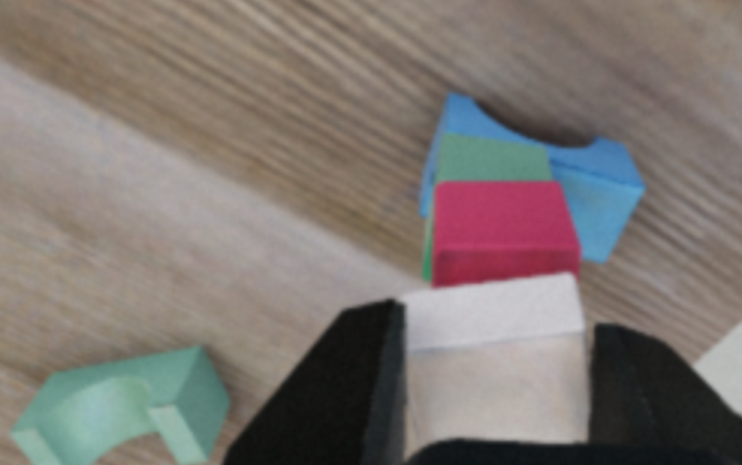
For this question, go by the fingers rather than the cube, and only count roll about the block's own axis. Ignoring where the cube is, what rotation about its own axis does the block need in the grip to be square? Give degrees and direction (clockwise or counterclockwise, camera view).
12° clockwise

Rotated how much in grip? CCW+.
+12°

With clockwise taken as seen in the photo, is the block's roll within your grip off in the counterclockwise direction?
Yes

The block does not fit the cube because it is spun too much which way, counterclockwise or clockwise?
counterclockwise

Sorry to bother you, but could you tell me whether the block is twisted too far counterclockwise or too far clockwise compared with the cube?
Counterclockwise

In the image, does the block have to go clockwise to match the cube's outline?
Yes.

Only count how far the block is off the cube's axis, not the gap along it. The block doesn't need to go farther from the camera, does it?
Yes, it does.

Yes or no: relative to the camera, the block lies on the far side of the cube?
No

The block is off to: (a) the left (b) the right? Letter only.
a
